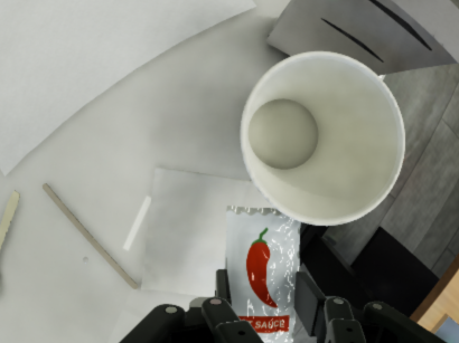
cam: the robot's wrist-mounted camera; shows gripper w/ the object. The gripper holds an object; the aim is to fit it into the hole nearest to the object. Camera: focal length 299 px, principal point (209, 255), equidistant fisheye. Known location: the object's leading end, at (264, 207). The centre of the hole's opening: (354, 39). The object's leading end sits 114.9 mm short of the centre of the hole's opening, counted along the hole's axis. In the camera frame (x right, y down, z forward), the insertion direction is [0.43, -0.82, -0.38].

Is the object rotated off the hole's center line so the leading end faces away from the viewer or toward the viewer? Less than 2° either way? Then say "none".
Away

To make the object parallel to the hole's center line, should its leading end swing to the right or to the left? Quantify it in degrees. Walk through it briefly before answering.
Leading end at (264, 207)
50 mm back along its center line: (260, 294)
If it were straight, that would be at (225, 277)
The difference has a component of 38.0 px to the right
At about 1.66 px/mm, that's 38.0 / 1.66 = 22.9 mm
Its tail end leans asin(22.9 / 50) = 27° that way, so its leading end points to the left
Answer: 27° right
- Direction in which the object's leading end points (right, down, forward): [0.03, -1.00, -0.07]
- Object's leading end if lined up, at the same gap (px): (264, 207)
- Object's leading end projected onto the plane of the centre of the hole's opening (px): (354, 40)
